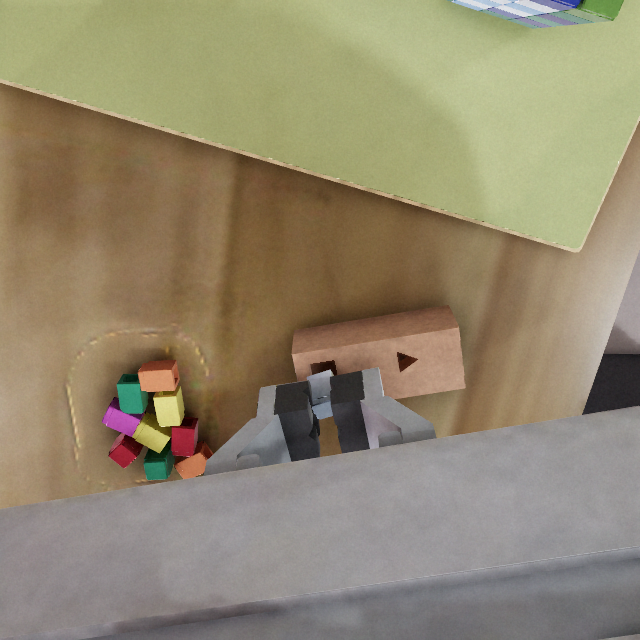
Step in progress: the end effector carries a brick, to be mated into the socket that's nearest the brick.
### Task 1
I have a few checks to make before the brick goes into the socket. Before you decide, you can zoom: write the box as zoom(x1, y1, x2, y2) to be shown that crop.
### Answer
zoom(280, 320, 380, 420)
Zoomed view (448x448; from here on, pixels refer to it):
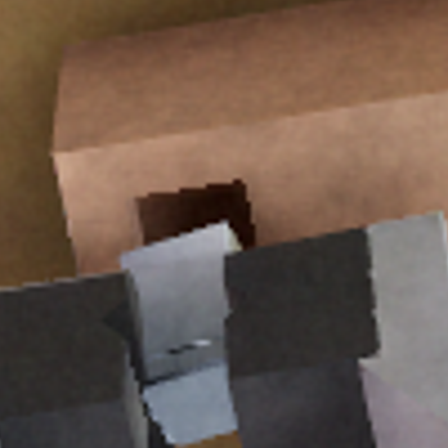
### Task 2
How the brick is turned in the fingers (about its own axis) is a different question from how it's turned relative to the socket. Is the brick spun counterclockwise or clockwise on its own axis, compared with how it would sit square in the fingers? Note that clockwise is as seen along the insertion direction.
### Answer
Counterclockwise
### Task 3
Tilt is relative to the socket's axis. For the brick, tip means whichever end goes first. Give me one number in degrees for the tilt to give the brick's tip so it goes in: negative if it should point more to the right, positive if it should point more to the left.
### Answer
-4°
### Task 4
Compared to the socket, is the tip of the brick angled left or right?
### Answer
Left.
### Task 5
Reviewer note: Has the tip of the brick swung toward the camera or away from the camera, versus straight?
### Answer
The tip has swung 23° toward the camera.
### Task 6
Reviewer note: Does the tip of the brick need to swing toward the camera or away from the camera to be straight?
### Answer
The tip needs to swing 23° away from the camera.
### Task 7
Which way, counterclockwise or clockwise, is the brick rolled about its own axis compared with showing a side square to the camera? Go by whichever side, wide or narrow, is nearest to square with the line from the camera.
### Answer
Counterclockwise
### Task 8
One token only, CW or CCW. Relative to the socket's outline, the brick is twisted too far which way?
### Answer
CCW
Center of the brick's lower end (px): [193, 270]
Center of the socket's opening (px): [194, 243]
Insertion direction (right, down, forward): [0.01, -0.37, 0.93]
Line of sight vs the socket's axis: 26°
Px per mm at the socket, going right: 14.5
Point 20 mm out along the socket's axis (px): [193, 385]
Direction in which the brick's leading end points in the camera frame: [-0.07, -0.71, 0.71]
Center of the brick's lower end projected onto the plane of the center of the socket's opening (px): [193, 243]
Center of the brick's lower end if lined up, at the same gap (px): [194, 269]
